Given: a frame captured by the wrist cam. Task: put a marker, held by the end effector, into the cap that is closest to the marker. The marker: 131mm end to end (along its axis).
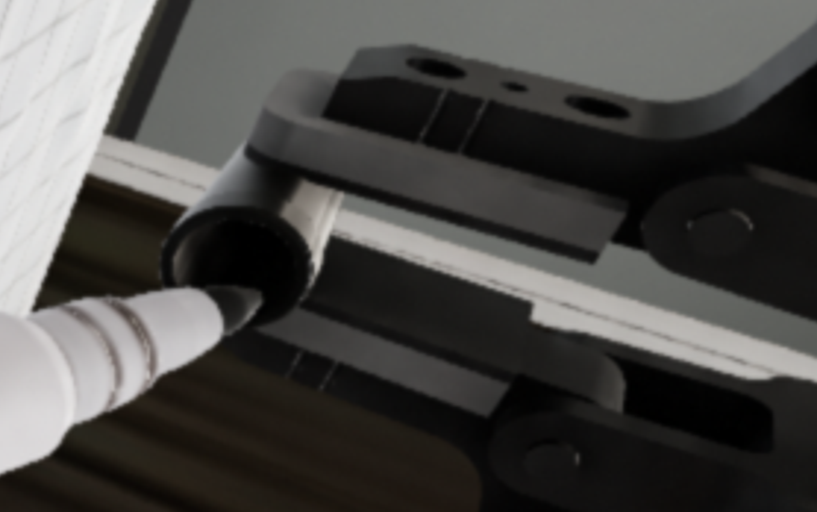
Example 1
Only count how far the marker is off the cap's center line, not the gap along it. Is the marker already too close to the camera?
Yes
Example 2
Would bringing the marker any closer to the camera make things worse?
Yes
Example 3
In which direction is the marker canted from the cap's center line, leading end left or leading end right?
Right
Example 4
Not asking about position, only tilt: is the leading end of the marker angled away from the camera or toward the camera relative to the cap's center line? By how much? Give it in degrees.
13 deg toward
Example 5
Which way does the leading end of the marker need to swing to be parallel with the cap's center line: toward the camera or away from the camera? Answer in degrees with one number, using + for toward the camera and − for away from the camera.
-13
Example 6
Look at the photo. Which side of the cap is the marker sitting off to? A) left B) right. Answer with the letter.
B
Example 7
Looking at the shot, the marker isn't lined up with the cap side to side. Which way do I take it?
Left
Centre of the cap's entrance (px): (232, 270)
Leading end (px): (257, 296)
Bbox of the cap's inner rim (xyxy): [172, 220, 295, 319]
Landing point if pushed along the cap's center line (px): (292, 230)
